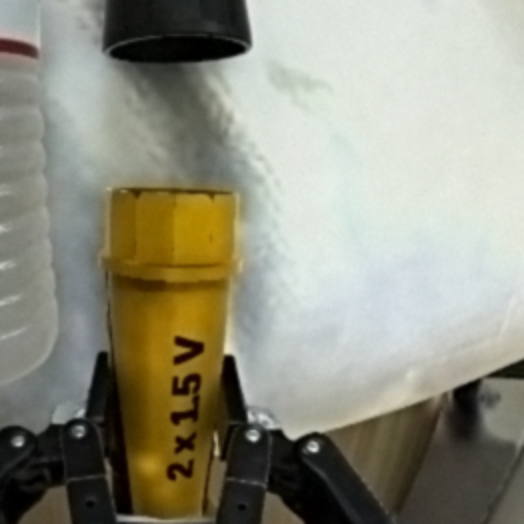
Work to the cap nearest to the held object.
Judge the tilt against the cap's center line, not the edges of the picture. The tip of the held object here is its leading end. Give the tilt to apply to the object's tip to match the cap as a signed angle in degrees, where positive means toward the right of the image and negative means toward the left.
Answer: -4.0°

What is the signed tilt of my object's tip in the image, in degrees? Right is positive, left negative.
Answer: 4.0°

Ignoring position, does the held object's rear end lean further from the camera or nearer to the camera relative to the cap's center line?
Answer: Nearer

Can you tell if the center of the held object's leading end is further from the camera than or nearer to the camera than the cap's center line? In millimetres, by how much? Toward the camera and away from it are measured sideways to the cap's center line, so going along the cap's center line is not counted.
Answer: Unclear from this view: probably between 8 mm nearer and 7 mm further. A closer look or another angle would help.
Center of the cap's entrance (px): (177, 51)
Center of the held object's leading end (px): (172, 190)
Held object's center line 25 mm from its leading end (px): (170, 262)
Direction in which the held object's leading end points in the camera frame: [0.03, -0.98, -0.21]
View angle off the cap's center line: 78.4°
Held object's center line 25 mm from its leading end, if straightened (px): (175, 260)
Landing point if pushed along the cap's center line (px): (166, 49)
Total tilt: 5.6°
